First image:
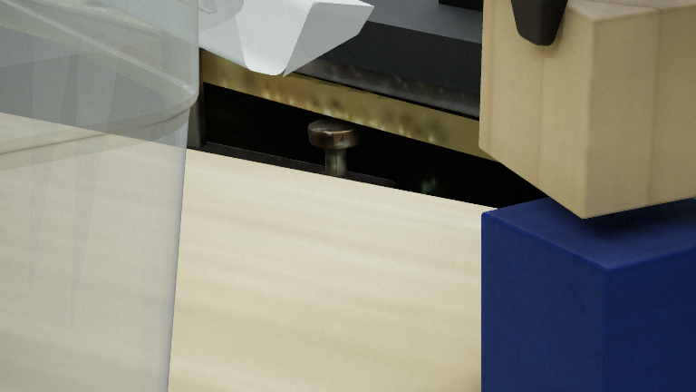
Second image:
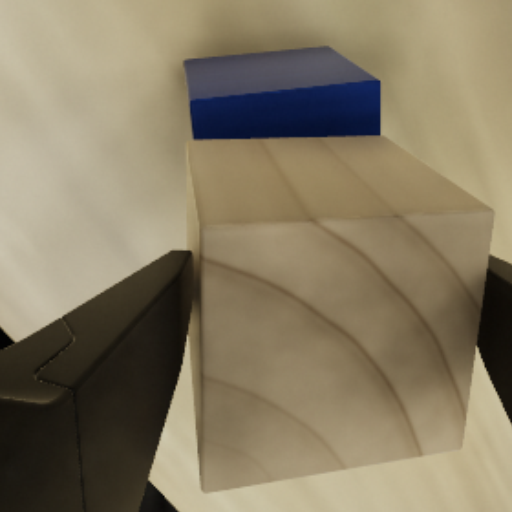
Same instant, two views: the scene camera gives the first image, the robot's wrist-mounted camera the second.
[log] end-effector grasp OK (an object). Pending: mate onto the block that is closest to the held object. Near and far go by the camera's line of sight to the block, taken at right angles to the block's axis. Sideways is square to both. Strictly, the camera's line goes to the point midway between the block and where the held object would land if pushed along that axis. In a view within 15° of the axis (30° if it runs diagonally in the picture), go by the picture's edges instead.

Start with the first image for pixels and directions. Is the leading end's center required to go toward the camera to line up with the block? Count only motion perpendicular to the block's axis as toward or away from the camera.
yes

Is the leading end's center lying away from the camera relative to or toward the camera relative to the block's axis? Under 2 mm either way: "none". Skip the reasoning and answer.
away

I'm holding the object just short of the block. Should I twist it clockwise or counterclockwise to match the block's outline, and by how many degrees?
Counterclockwise, 6 degrees.

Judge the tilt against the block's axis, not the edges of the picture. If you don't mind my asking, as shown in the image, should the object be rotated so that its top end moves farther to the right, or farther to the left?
Its top end should move 2° farther to the left.

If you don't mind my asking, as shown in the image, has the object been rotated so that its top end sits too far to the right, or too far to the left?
Its top end sits 2° too far to the right.

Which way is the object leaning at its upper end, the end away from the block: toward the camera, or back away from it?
Toward the camera

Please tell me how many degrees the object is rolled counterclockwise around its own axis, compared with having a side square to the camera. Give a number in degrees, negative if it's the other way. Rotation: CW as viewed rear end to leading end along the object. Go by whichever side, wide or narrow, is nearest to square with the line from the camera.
33

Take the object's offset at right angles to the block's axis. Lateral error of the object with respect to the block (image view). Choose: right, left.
Left

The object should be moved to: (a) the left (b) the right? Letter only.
b
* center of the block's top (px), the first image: (623, 219)
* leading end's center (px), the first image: (615, 166)
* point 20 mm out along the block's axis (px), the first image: (624, 143)
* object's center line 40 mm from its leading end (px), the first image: (624, 16)
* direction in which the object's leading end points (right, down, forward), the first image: [-0.01, 0.92, 0.39]
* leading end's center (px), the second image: (286, 231)
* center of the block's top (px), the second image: (293, 180)
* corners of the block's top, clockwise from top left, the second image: (187, 100), (383, 79), (382, 246), (209, 275)
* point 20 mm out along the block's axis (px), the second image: (311, 214)
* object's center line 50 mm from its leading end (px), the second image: (347, 351)
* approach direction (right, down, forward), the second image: [-0.21, -0.32, 0.92]
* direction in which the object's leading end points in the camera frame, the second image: [-0.23, -0.25, 0.94]
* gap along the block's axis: 10.5 mm
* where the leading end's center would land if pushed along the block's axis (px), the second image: (278, 212)
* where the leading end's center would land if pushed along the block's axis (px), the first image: (614, 206)

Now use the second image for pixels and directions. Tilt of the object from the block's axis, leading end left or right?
left

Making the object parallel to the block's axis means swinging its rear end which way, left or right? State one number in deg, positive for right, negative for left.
-2

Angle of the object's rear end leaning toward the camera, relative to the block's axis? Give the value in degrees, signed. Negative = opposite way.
4
